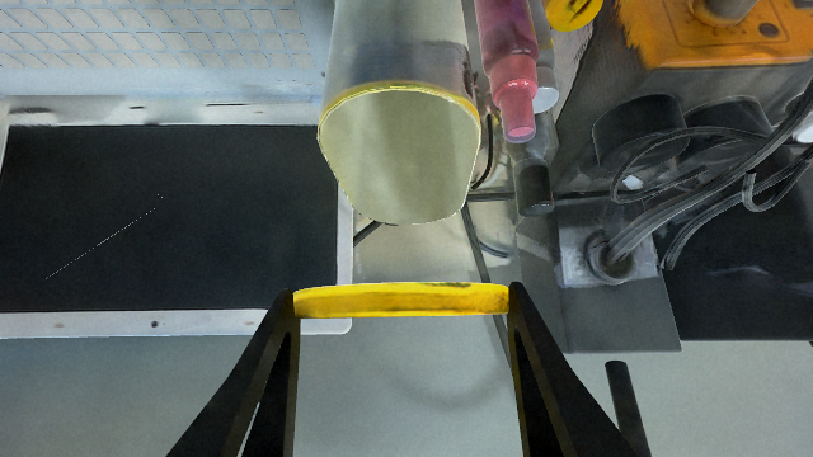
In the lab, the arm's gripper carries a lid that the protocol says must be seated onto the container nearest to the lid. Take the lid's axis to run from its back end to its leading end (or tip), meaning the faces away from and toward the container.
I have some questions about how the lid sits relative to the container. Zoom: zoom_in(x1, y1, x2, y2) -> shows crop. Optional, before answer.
zoom_in(200, 0, 620, 420)
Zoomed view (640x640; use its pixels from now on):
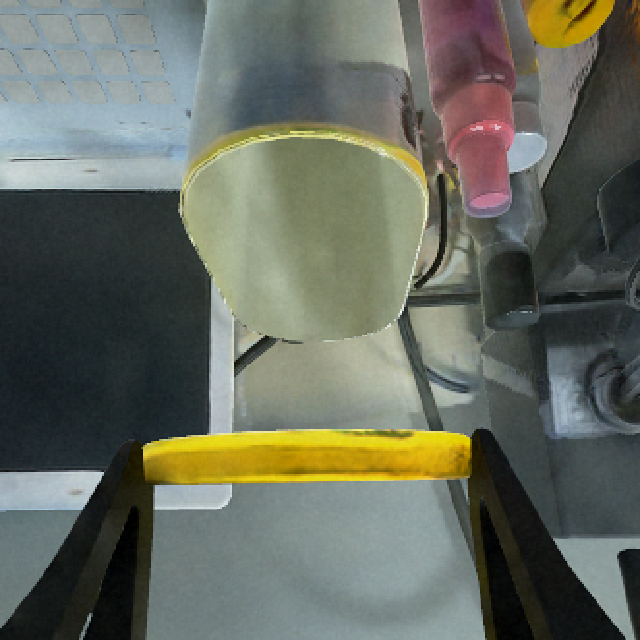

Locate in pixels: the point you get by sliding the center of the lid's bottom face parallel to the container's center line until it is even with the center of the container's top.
[313, 271]

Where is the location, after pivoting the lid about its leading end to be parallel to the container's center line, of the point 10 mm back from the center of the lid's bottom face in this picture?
[316, 478]

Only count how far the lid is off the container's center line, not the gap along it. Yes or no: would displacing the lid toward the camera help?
No

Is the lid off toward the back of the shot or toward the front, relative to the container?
Toward the front

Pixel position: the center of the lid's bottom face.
[315, 449]

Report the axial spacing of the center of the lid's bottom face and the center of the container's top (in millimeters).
71 mm

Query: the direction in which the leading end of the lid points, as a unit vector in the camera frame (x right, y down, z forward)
[-0.02, -0.97, 0.26]

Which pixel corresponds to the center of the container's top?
[312, 276]

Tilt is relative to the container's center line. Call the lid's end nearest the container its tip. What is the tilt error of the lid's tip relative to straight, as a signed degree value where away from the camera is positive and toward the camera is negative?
-4°

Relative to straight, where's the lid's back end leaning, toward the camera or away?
It's leaning away from the camera.
